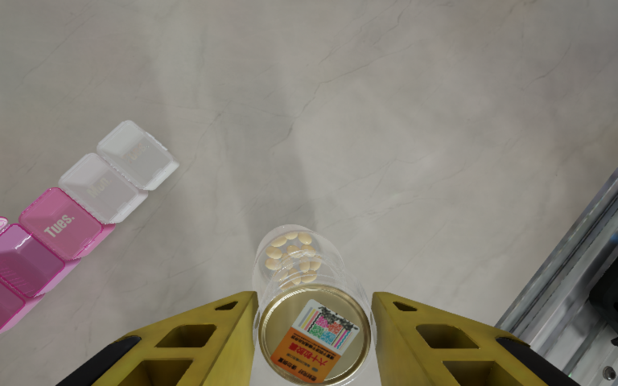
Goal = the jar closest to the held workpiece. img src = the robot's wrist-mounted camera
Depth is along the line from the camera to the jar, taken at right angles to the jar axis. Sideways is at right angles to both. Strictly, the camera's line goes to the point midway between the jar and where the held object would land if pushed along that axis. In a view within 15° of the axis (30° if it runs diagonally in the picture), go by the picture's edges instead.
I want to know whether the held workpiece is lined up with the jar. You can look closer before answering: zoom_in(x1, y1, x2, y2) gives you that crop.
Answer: zoom_in(180, 176, 390, 386)
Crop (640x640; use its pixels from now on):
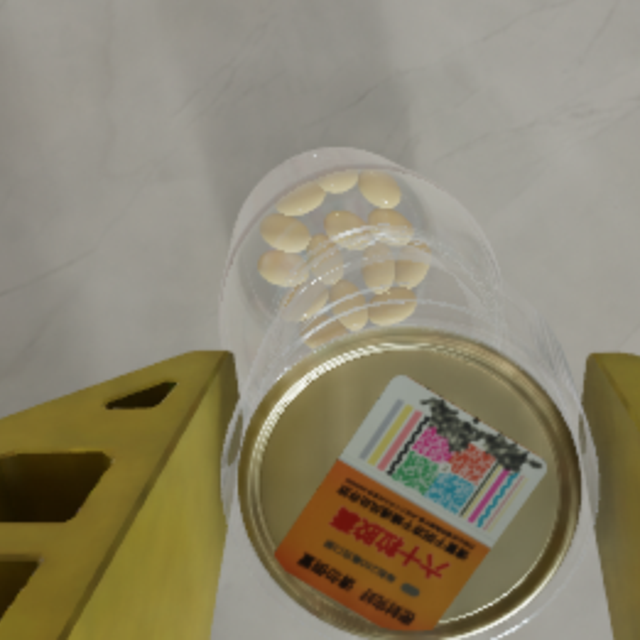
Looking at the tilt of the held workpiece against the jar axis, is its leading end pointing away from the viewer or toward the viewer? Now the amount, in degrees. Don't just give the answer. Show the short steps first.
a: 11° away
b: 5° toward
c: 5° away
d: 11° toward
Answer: Leading end at (410, 407)
10 mm back along its center line: (409, 461)
If it were straight, that would be at (427, 442)
The difference has a component of 8.3 px away from the viewer
At about 9.29 px/mm, that's 8.3 / 9.29 = 0.9 mm
Its tail end leans asin(0.9 / 10) = 5° that way, so its leading end points toward the viewer
Answer: b
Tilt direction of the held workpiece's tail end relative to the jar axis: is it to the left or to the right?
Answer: Left
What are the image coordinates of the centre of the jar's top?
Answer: (396, 372)
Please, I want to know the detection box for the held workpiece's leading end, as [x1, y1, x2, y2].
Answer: [249, 252, 573, 554]
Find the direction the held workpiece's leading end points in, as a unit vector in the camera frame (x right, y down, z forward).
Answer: [0.04, -0.13, 0.99]
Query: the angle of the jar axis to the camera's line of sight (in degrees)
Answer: 20
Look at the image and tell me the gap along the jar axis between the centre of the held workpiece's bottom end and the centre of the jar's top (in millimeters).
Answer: 12.3
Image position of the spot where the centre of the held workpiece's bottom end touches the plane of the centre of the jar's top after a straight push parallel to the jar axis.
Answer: (393, 373)
